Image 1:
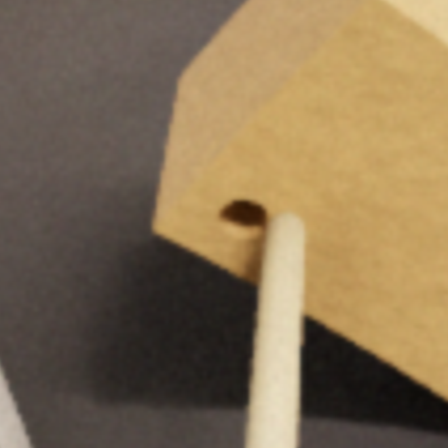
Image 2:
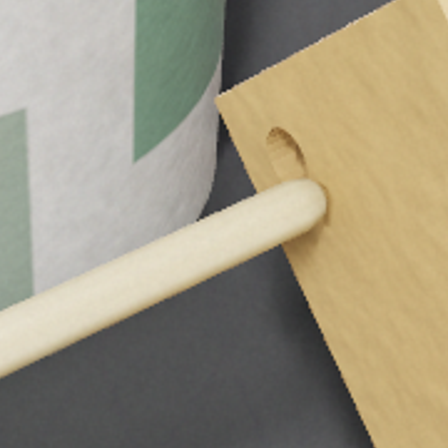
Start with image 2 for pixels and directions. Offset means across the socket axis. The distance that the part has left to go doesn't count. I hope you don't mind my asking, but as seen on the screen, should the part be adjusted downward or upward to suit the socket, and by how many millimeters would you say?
Upward, 3.2 mm

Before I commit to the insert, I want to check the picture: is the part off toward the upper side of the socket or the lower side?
It's off toward the lower side in the picture.

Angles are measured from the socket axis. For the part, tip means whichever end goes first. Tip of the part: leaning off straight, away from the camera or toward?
Toward

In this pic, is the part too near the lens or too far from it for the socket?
Too near
